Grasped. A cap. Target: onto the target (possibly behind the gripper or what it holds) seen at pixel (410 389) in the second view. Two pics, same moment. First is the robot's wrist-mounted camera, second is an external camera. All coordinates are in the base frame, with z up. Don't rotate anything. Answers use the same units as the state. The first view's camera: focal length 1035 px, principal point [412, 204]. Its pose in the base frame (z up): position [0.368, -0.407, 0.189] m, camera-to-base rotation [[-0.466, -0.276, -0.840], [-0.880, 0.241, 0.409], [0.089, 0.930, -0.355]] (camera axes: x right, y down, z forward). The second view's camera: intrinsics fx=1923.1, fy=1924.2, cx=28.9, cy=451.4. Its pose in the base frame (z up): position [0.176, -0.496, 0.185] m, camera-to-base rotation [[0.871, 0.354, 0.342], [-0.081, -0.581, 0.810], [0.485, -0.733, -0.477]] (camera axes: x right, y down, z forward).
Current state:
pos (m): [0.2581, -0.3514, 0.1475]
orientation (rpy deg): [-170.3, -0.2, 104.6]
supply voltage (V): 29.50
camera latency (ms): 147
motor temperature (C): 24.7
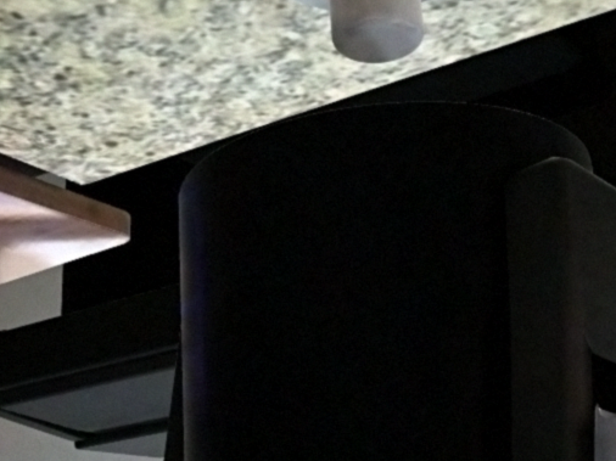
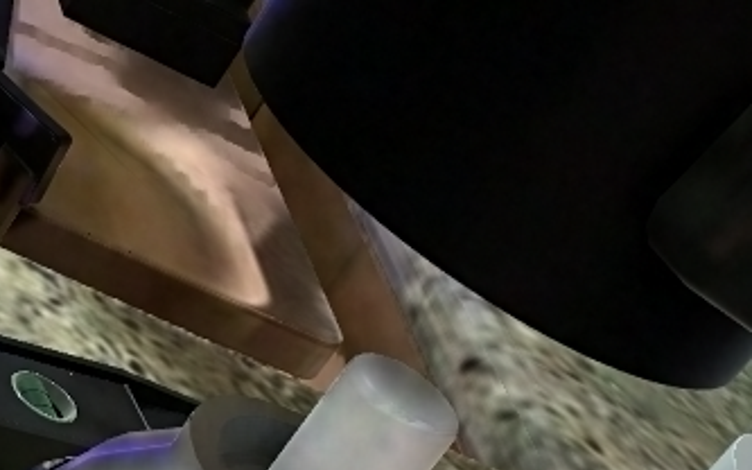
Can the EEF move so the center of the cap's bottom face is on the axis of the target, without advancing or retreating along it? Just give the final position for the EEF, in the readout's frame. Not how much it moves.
[0.2619, -0.3541, 0.1475]
